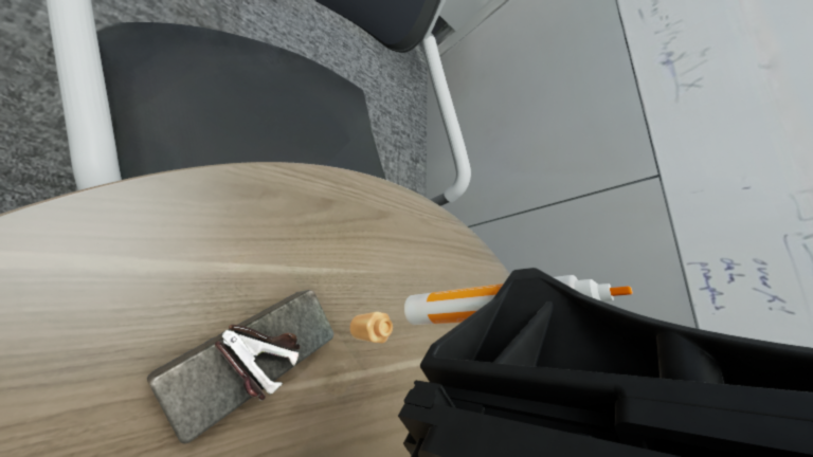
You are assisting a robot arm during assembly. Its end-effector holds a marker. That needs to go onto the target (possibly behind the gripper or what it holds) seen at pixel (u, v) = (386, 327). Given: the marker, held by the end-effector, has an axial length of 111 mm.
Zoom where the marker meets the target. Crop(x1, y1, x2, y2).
crop(340, 230, 470, 360)
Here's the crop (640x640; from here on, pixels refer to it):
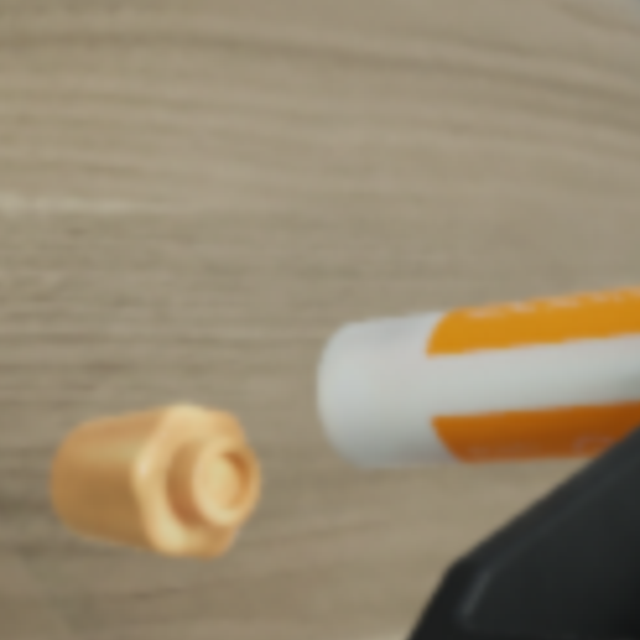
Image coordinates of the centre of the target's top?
[229, 482]
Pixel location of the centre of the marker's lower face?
[361, 395]
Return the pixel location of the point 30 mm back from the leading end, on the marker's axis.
[568, 377]
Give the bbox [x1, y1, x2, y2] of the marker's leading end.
[315, 323, 404, 469]
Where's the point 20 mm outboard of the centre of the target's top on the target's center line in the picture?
[337, 484]
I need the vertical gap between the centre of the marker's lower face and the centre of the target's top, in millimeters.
11.8 mm
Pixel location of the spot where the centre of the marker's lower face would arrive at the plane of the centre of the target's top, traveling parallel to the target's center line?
[299, 397]
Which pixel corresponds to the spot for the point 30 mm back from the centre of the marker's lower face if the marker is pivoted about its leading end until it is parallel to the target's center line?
[545, 387]
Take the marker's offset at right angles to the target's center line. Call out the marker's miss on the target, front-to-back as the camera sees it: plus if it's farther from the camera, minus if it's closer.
+11.4 mm
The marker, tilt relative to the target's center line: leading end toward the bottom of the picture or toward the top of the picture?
Down
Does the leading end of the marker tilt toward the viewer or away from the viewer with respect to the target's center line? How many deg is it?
Toward, 8 deg
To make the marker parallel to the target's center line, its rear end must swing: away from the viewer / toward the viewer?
Toward
